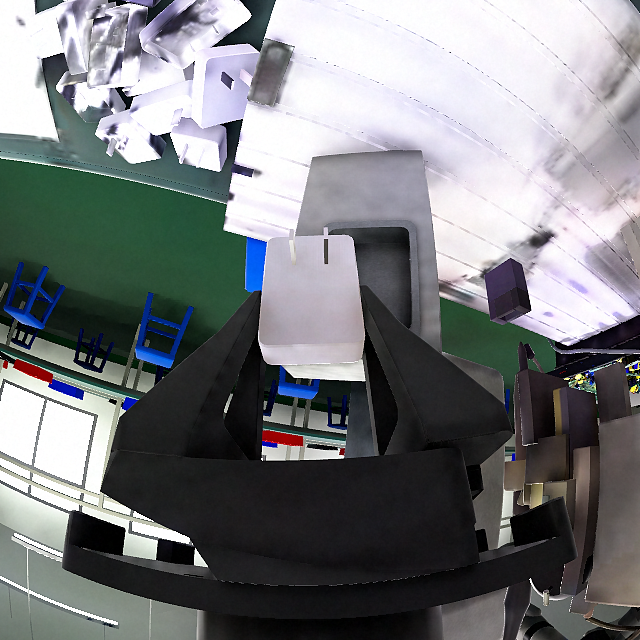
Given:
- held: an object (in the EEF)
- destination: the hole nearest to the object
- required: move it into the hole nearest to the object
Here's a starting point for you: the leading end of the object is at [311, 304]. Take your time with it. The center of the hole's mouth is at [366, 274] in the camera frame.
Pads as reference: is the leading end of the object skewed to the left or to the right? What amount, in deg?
left, 1°

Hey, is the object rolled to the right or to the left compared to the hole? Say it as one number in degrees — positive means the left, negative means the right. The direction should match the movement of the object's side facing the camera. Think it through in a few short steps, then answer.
Across its leading end, its midline runs from [266, 306] to [357, 303]
Matched to the hole, that would run from [267, 300] to [357, 309]
So it's rolled about 9° to the right
Answer: -9

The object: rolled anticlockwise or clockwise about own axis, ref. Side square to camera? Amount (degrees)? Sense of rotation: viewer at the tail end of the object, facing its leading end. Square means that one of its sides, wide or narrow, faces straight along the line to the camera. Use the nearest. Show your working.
Across its leading end, its midline runs from [266, 306] to [357, 303]
Square to the camera, that would run from [266, 307] to [357, 301]
So it's rolled about 2° clockwise
Answer: clockwise, 2°

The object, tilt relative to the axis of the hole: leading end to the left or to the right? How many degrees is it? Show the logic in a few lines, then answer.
Leading end at [311, 304]
20 mm back along its center line: [309, 273]
If it were straight, that would be at [298, 278]
The difference has a component of 11.9 px to the right
At about 2.75 px/mm, that's 11.9 / 2.75 = 4.3 mm
Its tail end leans asin(4.3 / 20) = 12° that way, so its leading end points to the left
Answer: left, 12°

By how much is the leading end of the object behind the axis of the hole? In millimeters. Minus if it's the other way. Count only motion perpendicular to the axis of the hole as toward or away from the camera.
-13.7

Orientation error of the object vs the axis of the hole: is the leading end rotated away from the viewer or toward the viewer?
toward

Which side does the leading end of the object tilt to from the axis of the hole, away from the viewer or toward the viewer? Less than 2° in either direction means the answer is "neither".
toward
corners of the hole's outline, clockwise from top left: [328, 229], [408, 226], [411, 332], [314, 330]
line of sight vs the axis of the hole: 34°
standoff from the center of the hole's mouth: 10.7 mm
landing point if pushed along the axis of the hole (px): [317, 316]
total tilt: 13°
